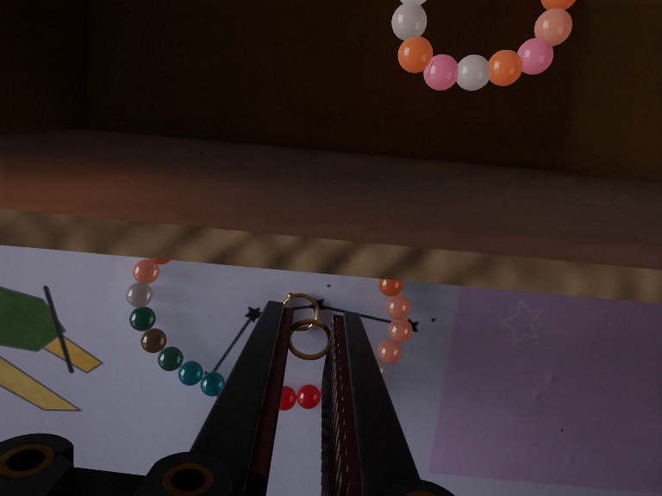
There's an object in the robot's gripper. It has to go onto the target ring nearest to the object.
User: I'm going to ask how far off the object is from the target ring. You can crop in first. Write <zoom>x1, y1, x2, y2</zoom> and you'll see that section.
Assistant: <zoom>260, 260, 380, 380</zoom>
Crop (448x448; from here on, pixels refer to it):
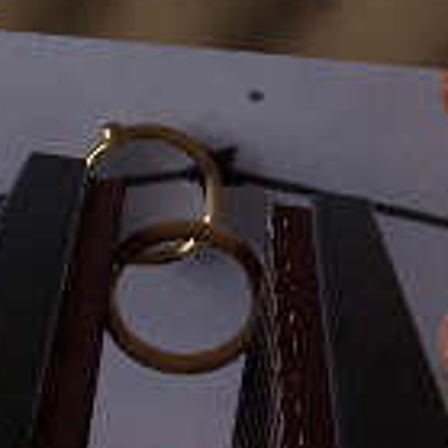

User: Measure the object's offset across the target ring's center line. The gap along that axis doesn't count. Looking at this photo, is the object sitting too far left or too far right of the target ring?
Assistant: It's sitting too far right.

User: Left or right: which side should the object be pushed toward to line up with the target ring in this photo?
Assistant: left

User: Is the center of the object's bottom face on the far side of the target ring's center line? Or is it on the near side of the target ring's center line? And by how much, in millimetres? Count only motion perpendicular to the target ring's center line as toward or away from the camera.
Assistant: 0 mm

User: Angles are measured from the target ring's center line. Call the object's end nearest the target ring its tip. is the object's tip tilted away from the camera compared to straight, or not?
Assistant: no

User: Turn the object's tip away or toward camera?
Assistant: away
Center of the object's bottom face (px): [189, 288]
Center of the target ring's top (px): [144, 195]
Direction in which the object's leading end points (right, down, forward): [0.00, -0.33, 0.94]
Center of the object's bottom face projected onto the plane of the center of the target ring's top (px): [195, 205]
